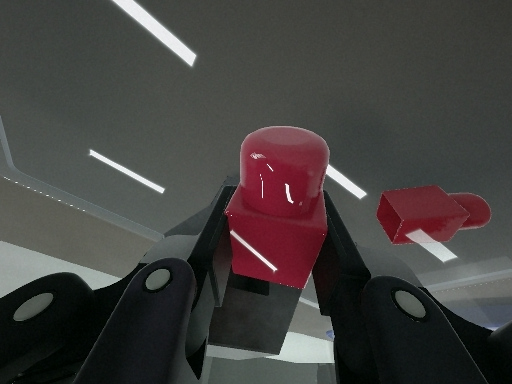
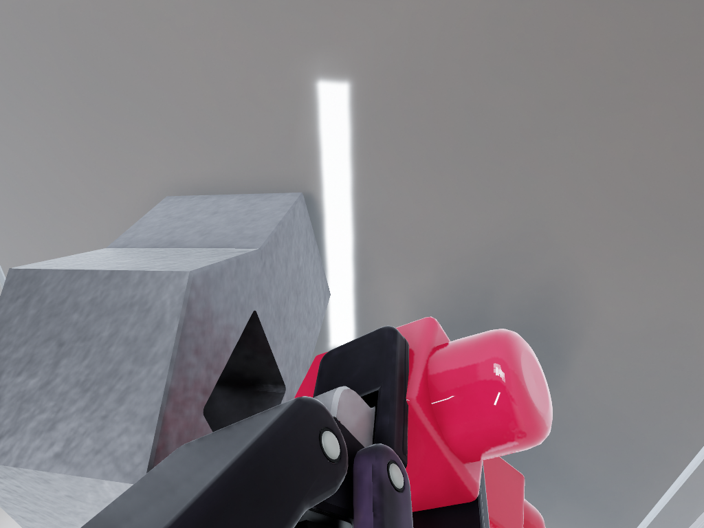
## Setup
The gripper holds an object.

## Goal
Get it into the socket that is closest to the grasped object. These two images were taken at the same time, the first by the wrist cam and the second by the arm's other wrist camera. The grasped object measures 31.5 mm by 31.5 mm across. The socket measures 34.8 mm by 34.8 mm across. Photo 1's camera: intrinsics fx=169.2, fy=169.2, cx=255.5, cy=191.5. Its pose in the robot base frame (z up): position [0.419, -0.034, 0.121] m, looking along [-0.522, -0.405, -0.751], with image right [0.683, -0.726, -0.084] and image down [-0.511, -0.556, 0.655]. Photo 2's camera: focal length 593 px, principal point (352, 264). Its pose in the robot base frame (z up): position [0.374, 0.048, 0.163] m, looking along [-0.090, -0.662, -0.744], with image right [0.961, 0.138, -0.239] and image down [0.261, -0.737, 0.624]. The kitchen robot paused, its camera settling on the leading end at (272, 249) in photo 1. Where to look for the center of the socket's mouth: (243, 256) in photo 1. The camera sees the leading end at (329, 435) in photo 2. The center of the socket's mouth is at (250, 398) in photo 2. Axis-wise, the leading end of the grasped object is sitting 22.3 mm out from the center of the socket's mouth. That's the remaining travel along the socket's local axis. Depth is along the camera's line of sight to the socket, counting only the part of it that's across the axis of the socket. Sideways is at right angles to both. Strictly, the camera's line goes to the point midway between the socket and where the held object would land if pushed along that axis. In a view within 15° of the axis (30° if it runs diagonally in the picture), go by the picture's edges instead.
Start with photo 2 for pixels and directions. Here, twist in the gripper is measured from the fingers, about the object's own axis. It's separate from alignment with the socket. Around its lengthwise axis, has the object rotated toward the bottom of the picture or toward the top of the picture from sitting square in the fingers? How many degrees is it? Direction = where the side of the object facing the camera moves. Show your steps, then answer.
Across its leading end, its midline runs from (296, 392) to (360, 476)
Square in the fingers, that would run from (293, 398) to (362, 469)
So it's rolled about 8° toward the top of the picture
So: 8° up
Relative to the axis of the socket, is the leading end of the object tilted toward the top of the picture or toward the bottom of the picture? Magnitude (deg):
16° down
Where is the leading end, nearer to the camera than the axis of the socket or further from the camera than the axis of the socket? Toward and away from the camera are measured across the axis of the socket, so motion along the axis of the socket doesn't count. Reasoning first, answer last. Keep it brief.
Photo 2: leading end at (329, 435), socket at (250, 398)
Photo 1: leading end at (272, 249), socket at (243, 256)
Let g be the gap along the axis, d the offset away from photo 2's camera, and s the offset downward in photo 2
s ≈ 7.5 mm
In photo 2 it looks 21.7 mm out along the axis: 0.9 g + 0.44 d - 0.01 s = 21.7
In photo 1 it looks 12.3 mm out along the axis: 0.53 g + 0.77 d - 0.35 s = 12.3
Solving: g = 22.2 mm, d = 4.1 mm
So: further
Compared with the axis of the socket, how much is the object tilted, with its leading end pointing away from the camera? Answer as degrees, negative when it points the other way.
+19
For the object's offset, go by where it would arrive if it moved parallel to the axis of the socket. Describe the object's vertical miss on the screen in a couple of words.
Too far down
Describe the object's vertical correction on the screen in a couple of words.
Move it up
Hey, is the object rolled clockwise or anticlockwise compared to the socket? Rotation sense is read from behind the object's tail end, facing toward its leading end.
clockwise
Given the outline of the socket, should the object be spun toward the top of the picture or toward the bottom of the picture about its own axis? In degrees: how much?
10° down
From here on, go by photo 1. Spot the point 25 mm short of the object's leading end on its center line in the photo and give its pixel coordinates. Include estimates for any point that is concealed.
(276, 213)
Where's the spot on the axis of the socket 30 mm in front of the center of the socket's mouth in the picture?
(266, 230)
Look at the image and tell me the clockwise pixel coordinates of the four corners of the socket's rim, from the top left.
(221, 223), (269, 239), (269, 296), (205, 281)
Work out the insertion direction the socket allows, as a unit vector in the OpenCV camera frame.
[-0.41, 0.66, 0.62]
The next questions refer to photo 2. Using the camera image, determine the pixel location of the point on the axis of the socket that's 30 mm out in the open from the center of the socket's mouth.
(355, 407)
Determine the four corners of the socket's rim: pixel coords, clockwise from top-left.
(254, 308), (286, 388), (245, 491), (201, 412)
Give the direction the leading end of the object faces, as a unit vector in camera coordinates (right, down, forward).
[-0.81, 0.35, 0.48]
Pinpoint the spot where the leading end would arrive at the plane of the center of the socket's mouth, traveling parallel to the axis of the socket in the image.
(253, 427)
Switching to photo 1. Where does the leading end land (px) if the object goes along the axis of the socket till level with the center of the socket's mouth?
(254, 266)
